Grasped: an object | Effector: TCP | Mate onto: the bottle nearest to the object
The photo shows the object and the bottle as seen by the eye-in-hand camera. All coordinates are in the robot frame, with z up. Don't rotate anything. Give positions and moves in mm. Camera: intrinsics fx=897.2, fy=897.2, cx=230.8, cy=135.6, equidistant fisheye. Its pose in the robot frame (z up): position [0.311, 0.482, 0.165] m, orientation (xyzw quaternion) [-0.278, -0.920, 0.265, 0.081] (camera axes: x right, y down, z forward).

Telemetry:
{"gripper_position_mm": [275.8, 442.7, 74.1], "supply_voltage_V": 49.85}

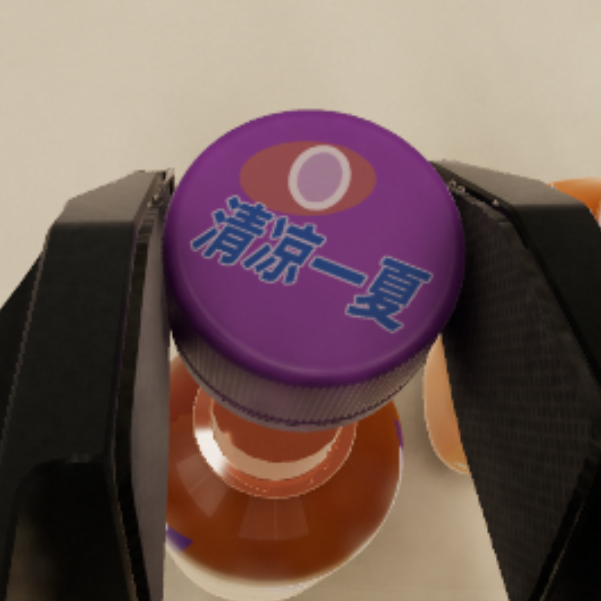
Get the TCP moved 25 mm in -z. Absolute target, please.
[275.8, 442.7, 49.1]

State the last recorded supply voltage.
49.85 V

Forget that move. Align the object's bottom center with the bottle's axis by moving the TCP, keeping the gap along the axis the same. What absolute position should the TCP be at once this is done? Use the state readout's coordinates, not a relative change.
[271.8, 438.0, 74.1]
